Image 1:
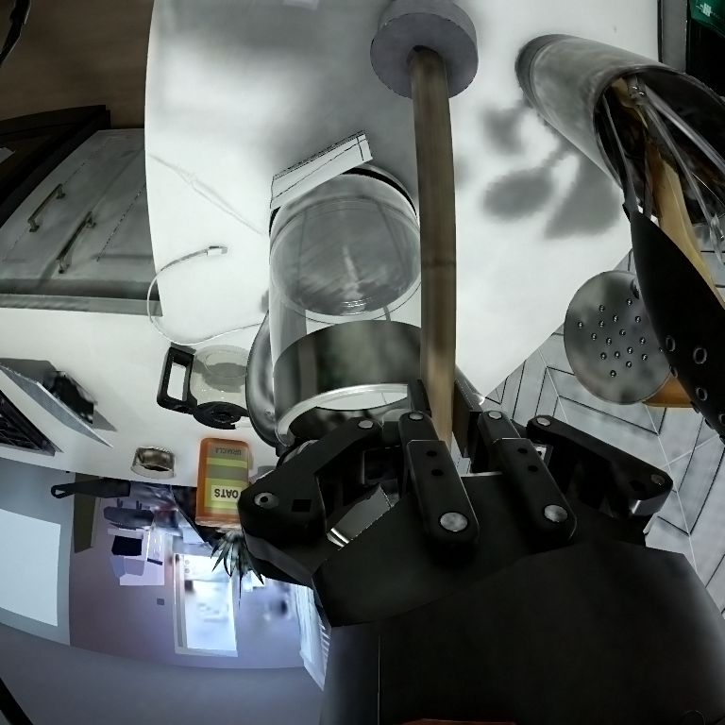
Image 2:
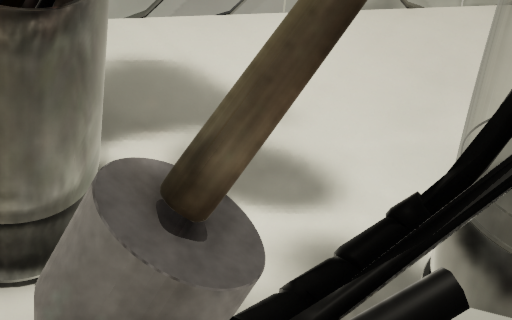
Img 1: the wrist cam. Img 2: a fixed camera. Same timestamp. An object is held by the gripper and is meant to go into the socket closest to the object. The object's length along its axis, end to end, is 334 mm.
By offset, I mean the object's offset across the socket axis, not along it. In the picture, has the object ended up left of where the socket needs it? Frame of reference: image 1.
No
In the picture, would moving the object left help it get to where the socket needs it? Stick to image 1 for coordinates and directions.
Yes
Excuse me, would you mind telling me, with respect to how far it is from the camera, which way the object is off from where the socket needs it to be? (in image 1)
Too near the camera
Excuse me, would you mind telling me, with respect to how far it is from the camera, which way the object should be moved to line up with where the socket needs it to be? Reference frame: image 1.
Farther from the camera
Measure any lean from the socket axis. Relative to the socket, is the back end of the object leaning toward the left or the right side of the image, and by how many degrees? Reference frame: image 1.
Toward the right side, 11 degrees
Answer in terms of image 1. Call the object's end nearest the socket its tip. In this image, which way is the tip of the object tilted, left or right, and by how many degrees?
Left, 11 degrees
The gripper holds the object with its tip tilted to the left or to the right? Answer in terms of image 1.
The tip is tilted to the left.
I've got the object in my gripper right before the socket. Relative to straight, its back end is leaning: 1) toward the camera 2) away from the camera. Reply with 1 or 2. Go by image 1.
2
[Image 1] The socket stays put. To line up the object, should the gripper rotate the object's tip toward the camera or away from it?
Rotate the tip 18° away from the camera.
